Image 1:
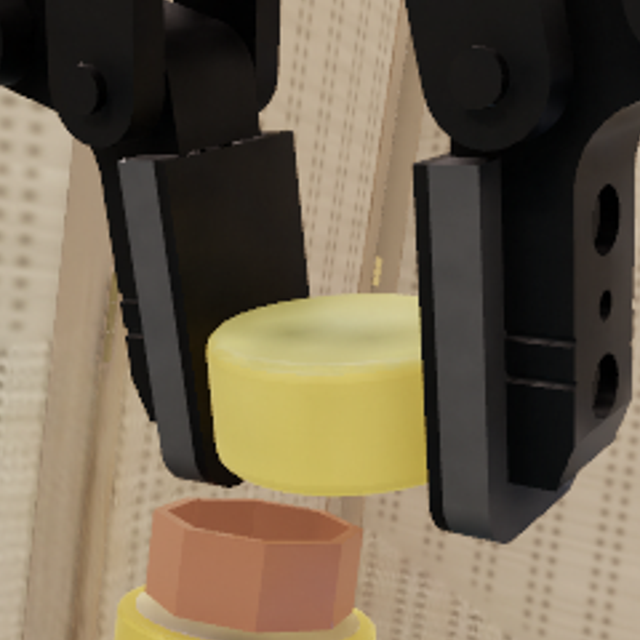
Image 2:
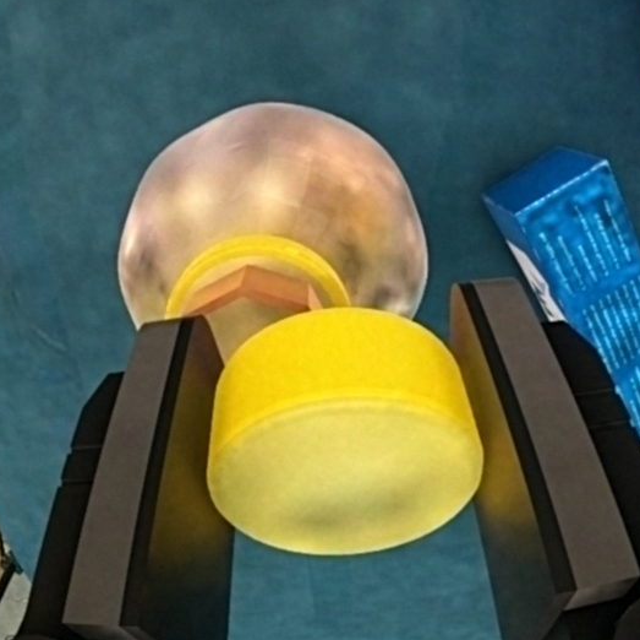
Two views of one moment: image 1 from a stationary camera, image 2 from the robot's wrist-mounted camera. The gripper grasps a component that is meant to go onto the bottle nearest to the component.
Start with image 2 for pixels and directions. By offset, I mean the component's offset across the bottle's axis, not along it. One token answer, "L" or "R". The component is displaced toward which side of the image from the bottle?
R
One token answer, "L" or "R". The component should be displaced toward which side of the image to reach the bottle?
L
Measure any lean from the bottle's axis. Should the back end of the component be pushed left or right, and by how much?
Left, 2°
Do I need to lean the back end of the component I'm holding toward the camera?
Yes.
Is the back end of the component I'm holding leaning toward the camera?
No.
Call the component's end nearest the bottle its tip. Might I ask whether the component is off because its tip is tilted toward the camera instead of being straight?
Yes
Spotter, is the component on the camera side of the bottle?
Yes
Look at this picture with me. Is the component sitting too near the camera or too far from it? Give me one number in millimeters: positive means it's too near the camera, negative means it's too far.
+2.1 mm
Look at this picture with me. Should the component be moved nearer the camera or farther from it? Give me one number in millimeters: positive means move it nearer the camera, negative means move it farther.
-2.1 mm
